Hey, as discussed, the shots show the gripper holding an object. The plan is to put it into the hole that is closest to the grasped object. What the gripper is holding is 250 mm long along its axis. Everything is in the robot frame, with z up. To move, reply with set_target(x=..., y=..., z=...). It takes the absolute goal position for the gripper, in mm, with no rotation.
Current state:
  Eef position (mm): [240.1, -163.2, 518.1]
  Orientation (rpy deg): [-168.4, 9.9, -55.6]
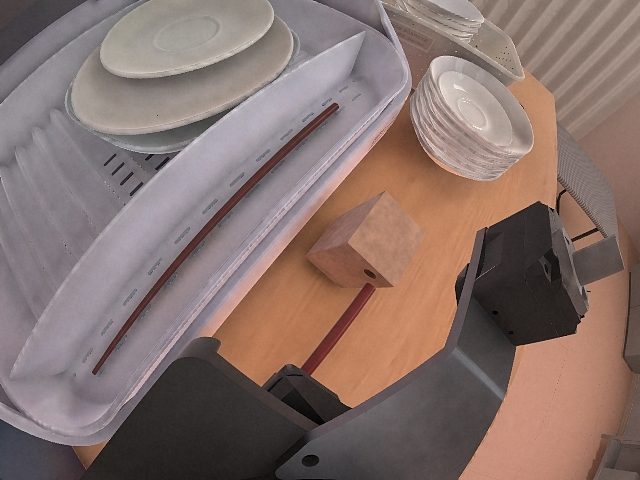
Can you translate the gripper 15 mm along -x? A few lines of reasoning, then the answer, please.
Now at [240.1, -163.2, 518.1]
Move by [-15.0, 0.0, 0.0]
x: 240.1 - 15.0 = 225.1
y: -163.2 + 0.0 = -163.2
z: 518.1 + 0.0 = 518.1
So: set_target(x=225.1, y=-163.2, z=518.1)
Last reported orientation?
[-168.4, 9.9, -55.6]
